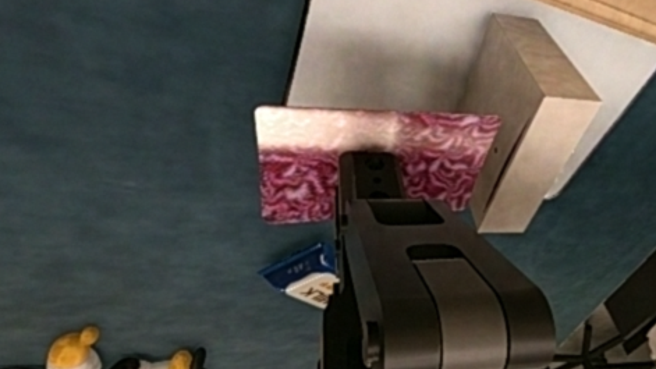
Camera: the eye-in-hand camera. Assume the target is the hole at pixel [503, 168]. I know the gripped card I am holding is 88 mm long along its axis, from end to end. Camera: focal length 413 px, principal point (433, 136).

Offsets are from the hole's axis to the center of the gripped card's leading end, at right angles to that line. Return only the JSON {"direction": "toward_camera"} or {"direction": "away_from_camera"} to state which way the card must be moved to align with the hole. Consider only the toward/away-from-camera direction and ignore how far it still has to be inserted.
{"direction": "away_from_camera"}
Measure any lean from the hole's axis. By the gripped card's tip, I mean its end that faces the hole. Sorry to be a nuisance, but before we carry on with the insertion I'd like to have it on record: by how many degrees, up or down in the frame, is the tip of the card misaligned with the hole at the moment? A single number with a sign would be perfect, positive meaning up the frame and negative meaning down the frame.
+2.2°
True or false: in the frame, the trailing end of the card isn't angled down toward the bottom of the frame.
False
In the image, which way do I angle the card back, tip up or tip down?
Tip down
